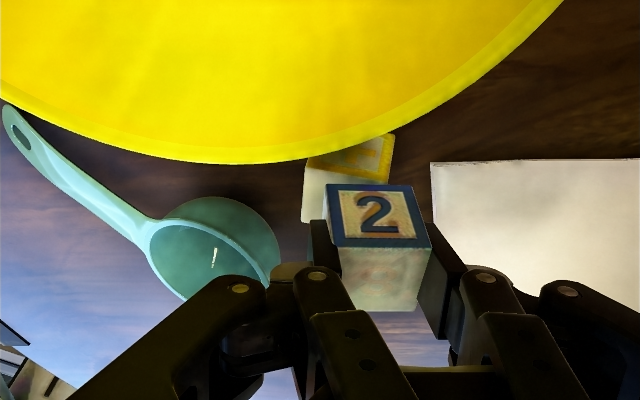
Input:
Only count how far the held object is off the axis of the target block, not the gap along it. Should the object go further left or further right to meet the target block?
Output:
left

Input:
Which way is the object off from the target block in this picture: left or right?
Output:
right

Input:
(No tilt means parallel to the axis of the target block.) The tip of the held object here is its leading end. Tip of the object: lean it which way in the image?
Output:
Right

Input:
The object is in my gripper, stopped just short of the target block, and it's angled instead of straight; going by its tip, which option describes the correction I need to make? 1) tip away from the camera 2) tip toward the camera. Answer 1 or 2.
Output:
2

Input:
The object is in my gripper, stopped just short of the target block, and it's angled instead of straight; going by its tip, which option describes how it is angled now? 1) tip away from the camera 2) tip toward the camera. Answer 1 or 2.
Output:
1

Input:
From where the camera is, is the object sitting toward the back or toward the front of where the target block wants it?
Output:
front

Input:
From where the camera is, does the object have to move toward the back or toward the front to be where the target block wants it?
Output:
back

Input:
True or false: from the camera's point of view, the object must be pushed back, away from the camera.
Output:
True
